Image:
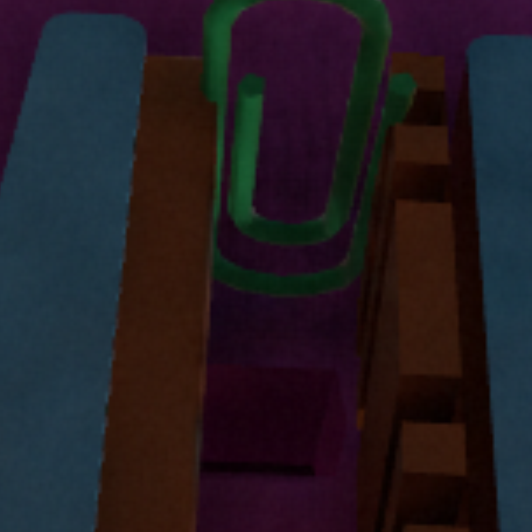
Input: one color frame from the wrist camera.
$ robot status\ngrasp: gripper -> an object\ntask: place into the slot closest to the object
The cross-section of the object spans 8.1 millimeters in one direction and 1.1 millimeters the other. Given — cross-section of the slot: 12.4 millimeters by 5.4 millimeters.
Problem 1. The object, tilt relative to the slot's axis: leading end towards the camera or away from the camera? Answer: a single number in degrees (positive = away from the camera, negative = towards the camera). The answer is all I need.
-1
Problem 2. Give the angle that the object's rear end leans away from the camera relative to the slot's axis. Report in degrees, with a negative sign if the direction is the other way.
1
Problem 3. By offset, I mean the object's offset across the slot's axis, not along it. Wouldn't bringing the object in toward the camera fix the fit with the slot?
Yes
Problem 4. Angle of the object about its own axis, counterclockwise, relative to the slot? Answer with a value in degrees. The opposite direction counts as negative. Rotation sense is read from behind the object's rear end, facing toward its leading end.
-2
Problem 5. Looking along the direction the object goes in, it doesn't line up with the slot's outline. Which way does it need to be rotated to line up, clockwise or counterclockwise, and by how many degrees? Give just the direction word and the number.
counterclockwise 2
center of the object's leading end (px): (276, 289)
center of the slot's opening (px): (218, 417)
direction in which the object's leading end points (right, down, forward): [-0.03, 0.36, 0.93]
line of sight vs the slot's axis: 17°
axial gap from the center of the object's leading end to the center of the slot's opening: 0.14 cm
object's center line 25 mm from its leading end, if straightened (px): (308, 45)
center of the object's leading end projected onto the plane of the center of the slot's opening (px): (275, 298)
